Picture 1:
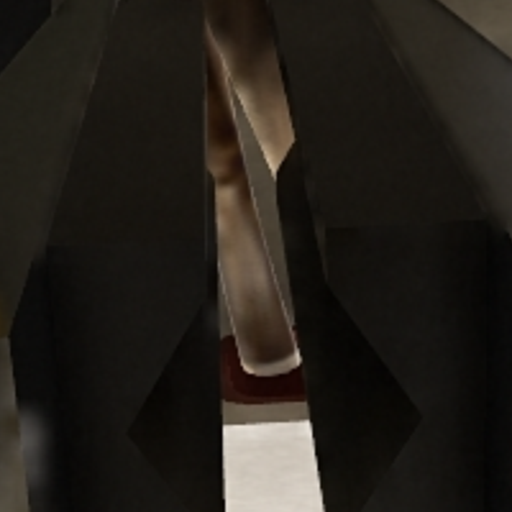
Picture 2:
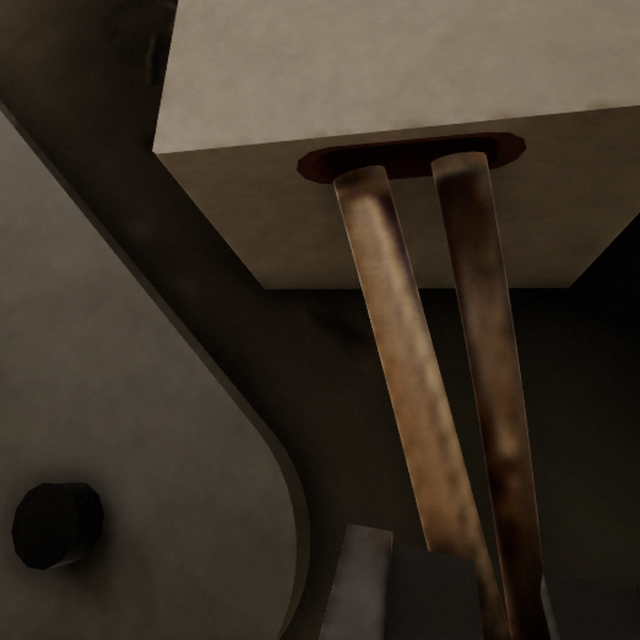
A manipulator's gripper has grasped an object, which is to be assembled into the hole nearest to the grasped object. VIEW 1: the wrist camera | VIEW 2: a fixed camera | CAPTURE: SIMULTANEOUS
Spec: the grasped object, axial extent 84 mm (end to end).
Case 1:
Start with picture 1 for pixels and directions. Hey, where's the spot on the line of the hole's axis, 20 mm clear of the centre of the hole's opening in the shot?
(328, 277)
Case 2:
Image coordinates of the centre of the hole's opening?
(331, 359)
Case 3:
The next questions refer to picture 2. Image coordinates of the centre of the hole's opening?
(403, 161)
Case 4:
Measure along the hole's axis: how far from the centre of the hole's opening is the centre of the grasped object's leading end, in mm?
0.6 mm
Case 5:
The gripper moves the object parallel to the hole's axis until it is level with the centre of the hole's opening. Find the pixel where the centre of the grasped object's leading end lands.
(404, 160)
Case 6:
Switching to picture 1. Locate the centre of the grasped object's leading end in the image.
(329, 358)
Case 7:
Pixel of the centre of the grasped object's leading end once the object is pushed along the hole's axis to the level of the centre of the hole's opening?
(329, 360)
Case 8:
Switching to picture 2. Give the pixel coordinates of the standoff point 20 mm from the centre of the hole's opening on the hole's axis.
(408, 285)
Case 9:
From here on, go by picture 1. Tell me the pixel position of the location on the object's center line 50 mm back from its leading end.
(244, 119)
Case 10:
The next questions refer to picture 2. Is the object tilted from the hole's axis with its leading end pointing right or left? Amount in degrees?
left, 8°
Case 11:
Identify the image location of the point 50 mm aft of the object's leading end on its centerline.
(489, 539)
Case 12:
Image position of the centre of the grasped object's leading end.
(405, 163)
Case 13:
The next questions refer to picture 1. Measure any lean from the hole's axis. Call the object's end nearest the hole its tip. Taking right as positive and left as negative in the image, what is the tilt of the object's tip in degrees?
8°
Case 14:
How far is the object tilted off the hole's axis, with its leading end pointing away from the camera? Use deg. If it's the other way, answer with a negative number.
-1
